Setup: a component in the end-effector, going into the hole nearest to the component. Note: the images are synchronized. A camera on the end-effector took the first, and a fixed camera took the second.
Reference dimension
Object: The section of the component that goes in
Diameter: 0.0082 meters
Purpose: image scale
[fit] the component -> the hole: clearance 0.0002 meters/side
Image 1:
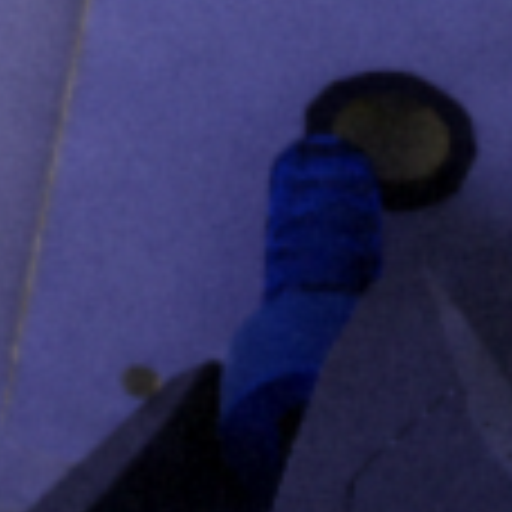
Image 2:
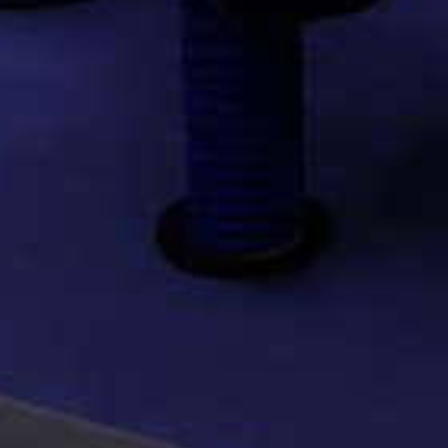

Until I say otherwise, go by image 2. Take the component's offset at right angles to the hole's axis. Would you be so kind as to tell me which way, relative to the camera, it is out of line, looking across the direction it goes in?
Toward the camera
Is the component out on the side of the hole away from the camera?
No
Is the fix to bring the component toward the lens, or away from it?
Away from the lens, 4.7 mm.
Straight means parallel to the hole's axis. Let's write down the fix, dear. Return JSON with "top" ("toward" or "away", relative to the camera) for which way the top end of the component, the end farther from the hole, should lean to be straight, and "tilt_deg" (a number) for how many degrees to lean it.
{"top": "toward", "tilt_deg": 5}
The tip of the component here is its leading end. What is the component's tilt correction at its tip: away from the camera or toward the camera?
The tip needs 5° away from the camera.
